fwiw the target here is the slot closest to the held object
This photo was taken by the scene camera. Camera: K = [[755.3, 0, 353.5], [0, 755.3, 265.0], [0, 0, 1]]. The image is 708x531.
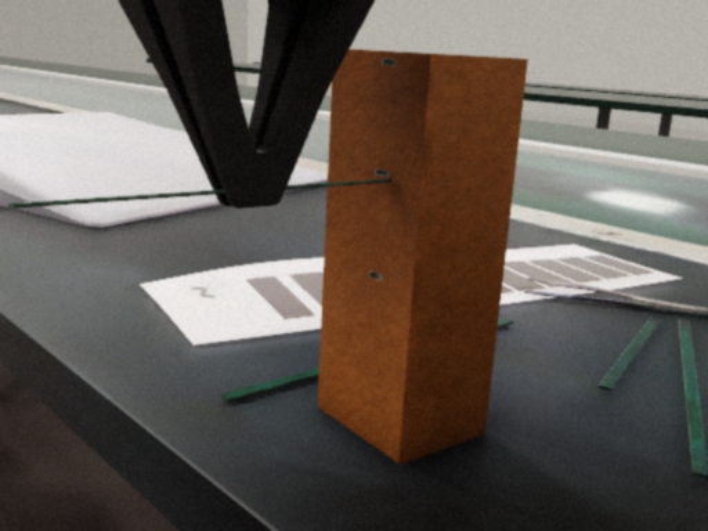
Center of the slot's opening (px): [381, 173]
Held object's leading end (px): [386, 180]
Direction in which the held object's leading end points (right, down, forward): [0.80, -0.12, 0.59]
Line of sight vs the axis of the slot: 51 degrees

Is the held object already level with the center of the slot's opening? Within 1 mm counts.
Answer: Yes
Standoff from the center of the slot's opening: 0.6 mm
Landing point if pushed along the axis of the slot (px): [387, 180]
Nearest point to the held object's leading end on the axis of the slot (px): [380, 173]

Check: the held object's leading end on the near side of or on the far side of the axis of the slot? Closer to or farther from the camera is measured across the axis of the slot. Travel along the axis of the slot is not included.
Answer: Near side

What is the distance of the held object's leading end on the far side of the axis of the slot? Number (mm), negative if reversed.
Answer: -2.7

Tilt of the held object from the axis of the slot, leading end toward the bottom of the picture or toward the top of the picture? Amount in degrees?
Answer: 0 degrees

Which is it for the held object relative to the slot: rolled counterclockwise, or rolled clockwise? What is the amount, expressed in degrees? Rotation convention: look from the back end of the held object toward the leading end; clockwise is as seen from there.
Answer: Unclear from this view: probably between 17 degrees clockwise and 15 degrees counterclockwise. A closer look or another angle would help.

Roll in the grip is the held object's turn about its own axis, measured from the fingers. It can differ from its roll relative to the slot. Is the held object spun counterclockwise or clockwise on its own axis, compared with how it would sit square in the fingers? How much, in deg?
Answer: Hard to tell from this view: somewhere between 20 degrees clockwise and 12 degrees counterclockwise. A closer look or another angle would help.

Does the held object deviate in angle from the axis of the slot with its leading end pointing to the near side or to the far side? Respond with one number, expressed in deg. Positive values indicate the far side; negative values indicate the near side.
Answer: 0

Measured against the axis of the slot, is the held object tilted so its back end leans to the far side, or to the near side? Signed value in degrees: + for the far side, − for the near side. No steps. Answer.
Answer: 0
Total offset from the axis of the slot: 3.7 mm
